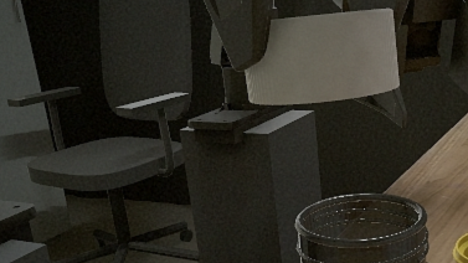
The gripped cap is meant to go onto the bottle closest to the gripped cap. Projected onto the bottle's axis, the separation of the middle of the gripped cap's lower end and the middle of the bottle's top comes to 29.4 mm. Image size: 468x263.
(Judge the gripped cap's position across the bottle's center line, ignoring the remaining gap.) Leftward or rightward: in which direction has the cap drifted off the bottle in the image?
Leftward
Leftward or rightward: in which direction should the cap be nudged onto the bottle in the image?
Rightward
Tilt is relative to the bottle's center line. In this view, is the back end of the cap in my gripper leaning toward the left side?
Yes
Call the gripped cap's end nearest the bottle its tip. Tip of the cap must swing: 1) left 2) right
1
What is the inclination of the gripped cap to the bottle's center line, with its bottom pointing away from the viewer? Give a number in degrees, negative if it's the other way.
-4
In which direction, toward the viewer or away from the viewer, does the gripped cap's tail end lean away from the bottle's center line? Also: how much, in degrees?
4° away
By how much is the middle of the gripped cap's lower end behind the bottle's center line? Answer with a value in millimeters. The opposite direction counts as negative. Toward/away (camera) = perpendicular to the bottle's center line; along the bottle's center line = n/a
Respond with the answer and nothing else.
9
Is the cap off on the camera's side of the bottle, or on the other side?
the other side
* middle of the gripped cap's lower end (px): [324, 92]
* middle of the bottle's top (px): [360, 214]
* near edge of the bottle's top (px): [364, 241]
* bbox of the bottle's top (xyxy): [294, 192, 427, 241]
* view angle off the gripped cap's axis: 84°
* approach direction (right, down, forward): [0.06, 0.94, 0.33]
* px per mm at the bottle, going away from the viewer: 1.5
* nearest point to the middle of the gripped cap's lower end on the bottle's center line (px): [353, 97]
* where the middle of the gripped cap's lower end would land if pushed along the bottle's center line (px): [333, 203]
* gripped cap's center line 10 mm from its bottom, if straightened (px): [321, 51]
